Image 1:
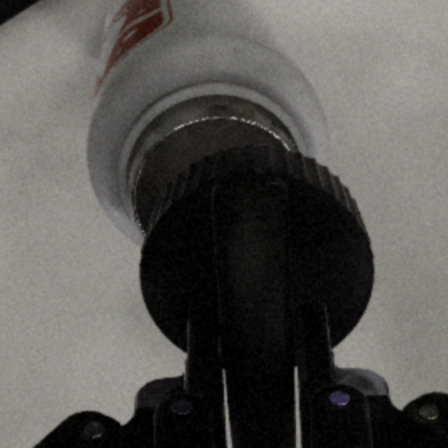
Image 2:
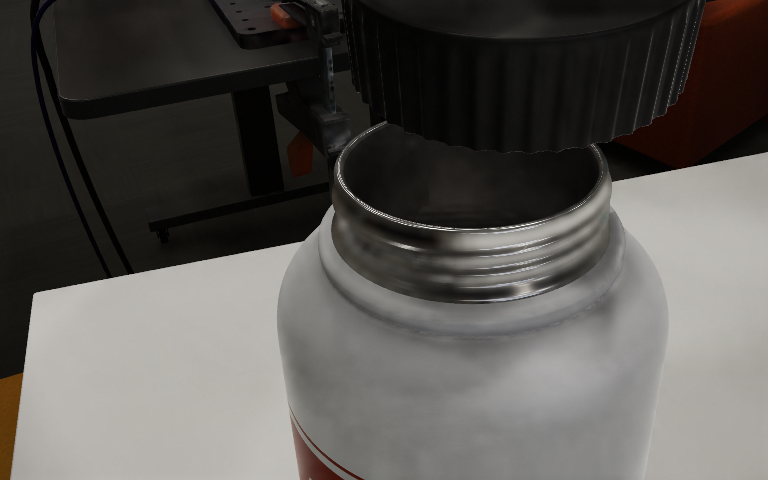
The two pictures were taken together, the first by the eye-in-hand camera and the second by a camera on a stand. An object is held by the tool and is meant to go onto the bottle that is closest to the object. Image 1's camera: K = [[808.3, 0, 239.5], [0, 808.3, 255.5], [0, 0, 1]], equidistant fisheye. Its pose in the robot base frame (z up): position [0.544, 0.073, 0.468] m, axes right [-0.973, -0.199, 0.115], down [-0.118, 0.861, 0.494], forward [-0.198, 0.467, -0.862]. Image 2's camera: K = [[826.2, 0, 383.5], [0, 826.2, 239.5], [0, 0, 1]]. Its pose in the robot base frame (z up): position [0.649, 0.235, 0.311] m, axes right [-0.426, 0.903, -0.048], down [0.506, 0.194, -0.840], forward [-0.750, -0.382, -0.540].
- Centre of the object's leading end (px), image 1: (256, 243)
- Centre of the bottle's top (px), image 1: (218, 198)
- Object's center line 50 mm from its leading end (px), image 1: (258, 339)
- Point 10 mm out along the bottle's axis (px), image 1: (221, 211)
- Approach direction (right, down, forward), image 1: [-0.12, -0.49, 0.86]
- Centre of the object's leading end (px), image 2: (514, 63)
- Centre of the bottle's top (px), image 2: (469, 159)
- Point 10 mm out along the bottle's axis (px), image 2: (469, 115)
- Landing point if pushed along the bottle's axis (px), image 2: (511, 141)
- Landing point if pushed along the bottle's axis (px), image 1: (248, 217)
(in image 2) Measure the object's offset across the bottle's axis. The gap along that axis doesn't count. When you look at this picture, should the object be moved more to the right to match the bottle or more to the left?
left
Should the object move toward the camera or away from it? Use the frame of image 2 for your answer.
toward
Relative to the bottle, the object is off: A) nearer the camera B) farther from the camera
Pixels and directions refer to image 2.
B
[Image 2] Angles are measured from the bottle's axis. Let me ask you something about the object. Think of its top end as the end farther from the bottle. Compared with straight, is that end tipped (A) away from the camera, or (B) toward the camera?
B
